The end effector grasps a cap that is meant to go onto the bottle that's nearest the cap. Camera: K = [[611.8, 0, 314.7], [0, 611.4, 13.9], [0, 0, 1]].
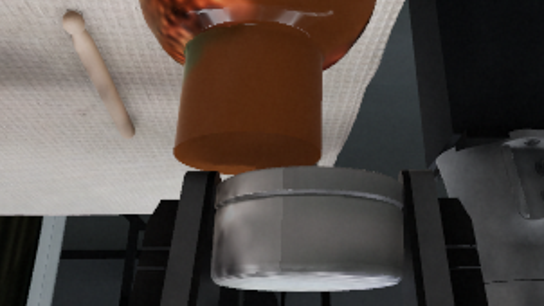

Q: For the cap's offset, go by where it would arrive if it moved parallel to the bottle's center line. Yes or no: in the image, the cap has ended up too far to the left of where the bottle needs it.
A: No
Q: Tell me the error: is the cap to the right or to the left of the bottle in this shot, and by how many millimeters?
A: To the right, 14 millimeters
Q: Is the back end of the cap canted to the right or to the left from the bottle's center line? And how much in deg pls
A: 1° left
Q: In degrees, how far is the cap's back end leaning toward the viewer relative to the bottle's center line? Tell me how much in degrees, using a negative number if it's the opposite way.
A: -1
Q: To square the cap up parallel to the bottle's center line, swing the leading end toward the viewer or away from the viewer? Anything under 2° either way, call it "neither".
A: neither
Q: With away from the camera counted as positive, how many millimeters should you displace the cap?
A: 4 mm
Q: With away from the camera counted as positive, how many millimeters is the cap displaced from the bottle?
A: -4 mm
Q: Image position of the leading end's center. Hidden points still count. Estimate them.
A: (309, 189)
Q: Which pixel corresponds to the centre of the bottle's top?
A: (248, 156)
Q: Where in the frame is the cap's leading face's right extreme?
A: (401, 190)
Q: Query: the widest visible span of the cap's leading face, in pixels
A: 187
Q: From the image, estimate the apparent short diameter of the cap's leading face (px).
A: 43
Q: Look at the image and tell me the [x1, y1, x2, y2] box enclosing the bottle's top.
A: [172, 131, 322, 175]
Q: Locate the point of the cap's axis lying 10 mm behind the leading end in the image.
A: (309, 237)
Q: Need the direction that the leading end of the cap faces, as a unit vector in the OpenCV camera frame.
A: [0.00, -0.88, 0.48]
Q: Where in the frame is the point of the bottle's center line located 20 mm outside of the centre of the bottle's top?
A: (244, 247)
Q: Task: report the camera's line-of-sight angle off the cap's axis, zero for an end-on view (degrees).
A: 77
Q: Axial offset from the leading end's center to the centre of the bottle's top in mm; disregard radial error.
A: 9 mm
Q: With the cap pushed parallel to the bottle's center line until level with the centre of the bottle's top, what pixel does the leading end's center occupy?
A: (309, 151)
